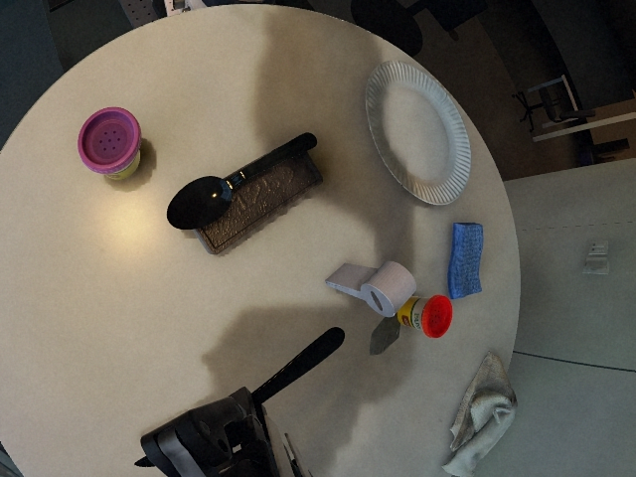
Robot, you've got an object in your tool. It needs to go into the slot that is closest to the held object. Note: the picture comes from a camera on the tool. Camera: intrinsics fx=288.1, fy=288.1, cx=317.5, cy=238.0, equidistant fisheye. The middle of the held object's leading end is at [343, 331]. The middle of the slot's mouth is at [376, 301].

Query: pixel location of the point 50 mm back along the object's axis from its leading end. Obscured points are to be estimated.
[289, 373]
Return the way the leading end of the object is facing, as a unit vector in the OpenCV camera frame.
[0.77, -0.52, 0.38]
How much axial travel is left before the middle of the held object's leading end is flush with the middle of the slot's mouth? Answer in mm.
42.9 mm
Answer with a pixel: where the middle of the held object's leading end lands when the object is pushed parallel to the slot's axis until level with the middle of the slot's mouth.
[380, 293]
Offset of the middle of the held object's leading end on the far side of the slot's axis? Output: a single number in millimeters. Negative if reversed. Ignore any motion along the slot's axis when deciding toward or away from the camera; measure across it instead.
-16.2
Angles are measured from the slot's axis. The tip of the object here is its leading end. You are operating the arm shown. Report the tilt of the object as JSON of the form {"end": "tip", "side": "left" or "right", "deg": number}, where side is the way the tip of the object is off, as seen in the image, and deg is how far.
{"end": "tip", "side": "right", "deg": 4}
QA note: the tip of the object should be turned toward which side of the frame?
Left
